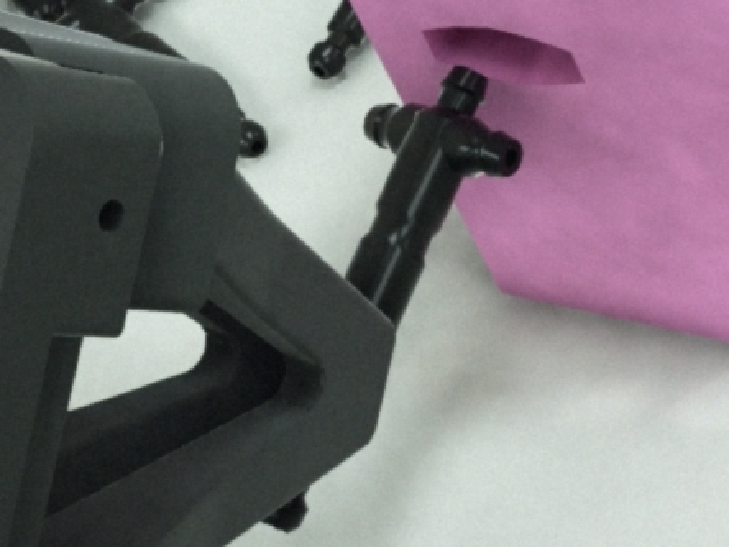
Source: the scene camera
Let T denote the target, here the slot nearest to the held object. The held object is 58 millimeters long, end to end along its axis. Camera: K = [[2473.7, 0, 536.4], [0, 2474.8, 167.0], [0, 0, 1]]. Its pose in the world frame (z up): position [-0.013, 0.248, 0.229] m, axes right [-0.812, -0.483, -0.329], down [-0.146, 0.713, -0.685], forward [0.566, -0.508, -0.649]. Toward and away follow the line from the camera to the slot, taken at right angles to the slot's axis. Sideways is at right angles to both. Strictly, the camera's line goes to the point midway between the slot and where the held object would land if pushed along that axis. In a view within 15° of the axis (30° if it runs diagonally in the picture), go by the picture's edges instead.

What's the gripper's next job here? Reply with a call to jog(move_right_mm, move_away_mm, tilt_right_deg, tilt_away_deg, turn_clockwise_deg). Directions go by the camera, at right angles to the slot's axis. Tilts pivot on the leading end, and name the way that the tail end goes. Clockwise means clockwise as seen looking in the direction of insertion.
jog(1.8, -3.8, -12, -18, 0)
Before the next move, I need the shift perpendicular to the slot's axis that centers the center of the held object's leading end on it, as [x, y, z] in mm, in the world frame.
[-3.9, 0.0, 1.6]
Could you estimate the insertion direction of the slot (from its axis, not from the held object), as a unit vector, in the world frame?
[0.00, -1.00, 0.00]
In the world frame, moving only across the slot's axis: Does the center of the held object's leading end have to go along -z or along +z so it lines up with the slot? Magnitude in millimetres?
+z, 1.6 mm
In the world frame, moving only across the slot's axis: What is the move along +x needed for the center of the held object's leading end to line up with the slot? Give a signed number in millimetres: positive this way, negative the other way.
-3.9
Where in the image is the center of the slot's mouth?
[501, 56]
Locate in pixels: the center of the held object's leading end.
[471, 73]
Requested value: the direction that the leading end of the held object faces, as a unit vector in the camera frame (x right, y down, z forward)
[0.38, -0.90, 0.20]
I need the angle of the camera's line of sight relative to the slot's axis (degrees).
58 deg
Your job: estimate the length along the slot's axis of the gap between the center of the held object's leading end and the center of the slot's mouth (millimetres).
2.1 mm
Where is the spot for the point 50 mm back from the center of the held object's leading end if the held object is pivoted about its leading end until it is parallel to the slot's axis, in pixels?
[242, 392]
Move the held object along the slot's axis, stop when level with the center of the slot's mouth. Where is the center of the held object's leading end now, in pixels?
[479, 61]
